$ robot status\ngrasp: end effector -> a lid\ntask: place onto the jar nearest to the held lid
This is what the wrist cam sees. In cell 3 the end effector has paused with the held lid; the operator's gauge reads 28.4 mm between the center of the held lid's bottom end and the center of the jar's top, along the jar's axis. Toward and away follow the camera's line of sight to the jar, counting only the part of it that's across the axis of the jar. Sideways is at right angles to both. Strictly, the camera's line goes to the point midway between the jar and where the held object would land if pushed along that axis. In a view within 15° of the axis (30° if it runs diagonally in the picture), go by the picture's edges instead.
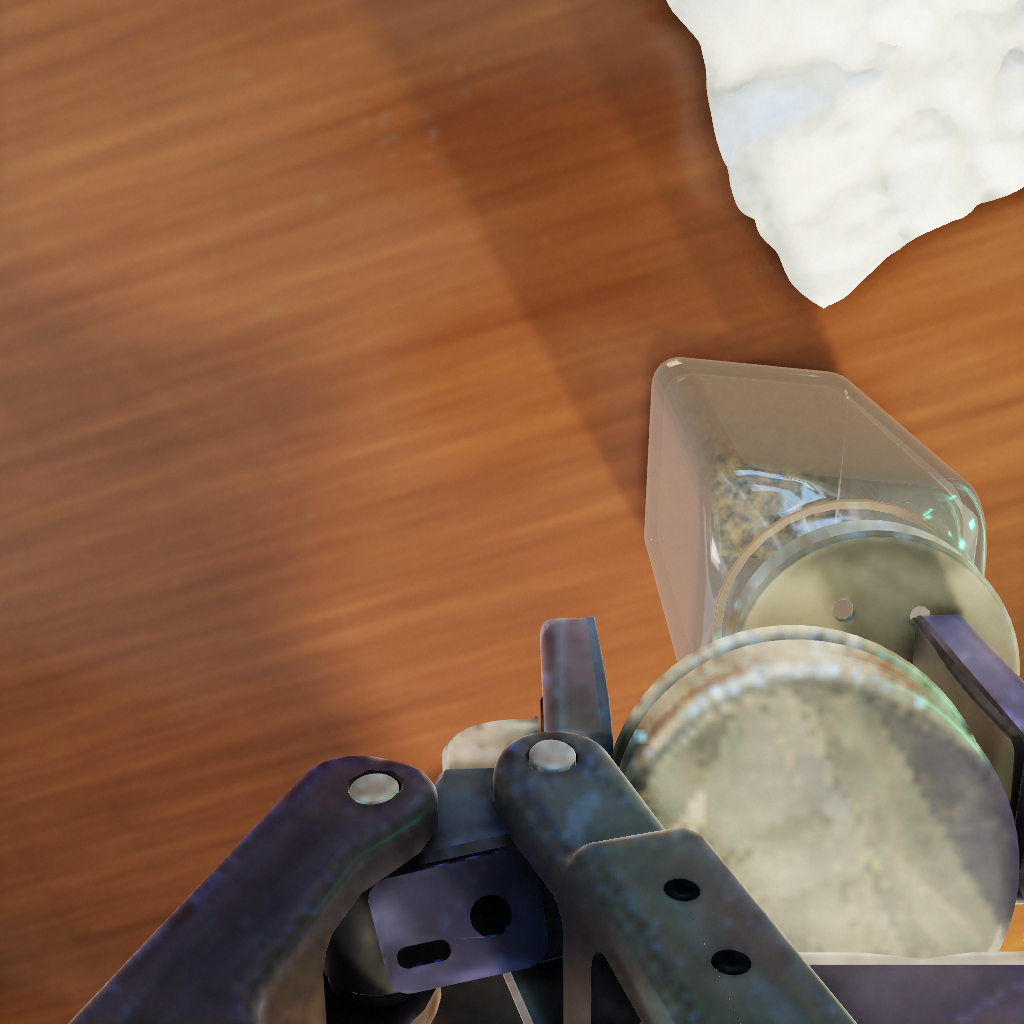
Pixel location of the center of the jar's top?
(873, 679)

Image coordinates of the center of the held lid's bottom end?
(797, 819)

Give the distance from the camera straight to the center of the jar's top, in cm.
17.4 cm

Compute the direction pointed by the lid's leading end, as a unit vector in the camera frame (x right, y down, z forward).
[0.00, -0.18, 0.98]

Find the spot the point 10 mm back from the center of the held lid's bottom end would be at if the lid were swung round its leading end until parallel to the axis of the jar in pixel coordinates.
(819, 868)

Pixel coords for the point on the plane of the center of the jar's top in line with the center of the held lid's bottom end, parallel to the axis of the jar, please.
(748, 710)

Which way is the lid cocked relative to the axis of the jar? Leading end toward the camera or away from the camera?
Away
